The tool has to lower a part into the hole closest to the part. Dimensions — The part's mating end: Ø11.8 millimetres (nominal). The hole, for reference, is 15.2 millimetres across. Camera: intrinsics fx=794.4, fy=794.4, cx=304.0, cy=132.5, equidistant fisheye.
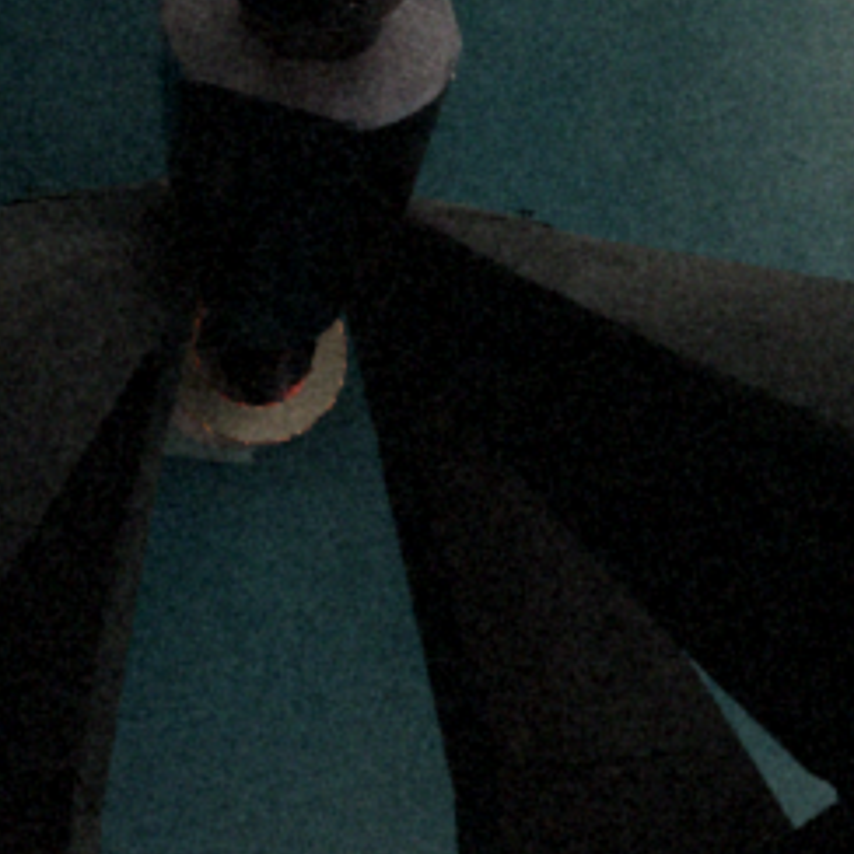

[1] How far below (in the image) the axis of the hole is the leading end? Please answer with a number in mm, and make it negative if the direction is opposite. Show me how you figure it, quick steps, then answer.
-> Leading end at [264, 355], hole at [254, 346]
Gap along the axis ≈ 4.5 mm
Pushed straight in, it lands at [254, 362]
Its miss has a component of 16.5 px down in the image
Scale that way ≈ 7.64 px/mm
Offset = 16.5 / 7.64 = 2.2 mm
=> 2.2

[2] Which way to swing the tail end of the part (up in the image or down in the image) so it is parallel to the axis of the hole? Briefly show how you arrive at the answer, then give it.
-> Leading end at [264, 355]
50 mm back along its center line: [305, 65]
If it were straight, that would be at [480, 192]
The difference has a component of 114.1 px up in the image
At about 13.01 px/mm, that's 114.1 / 13.01 = 8.8 mm
Its tail end leans asin(8.8 / 50) = 10° that way, so its leading end points down in the image
=> down

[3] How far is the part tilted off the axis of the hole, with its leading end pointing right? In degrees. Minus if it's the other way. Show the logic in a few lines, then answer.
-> Leading end at [264, 355]
50 mm back along its center line: [305, 65]
If it were straight, that would be at [480, 192]
The difference has a component of 158.8 px left
At about 13.7 px/mm, that's 158.8 / 13.7 = 11.6 mm
Its tail end leans asin(11.6 / 50) = 13° that way, so its leading end points right
=> 13

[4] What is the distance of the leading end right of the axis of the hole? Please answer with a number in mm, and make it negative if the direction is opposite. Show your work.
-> Leading end at [264, 355], hole at [254, 346]
Gap along the axis ≈ 4.5 mm
Pushed straight in, it lands at [254, 362]
Its miss has a component of 0.1 px left
Scale that way ≈ 7.66 px/mm
Offset = 0.1 / 7.66 = 0.0 mm
=> 0.0
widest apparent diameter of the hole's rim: 121 px
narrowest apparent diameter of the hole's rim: 112 px
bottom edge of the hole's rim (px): [253, 405]
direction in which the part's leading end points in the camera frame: [-0.10, 0.63, 0.77]
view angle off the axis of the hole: 21 deg
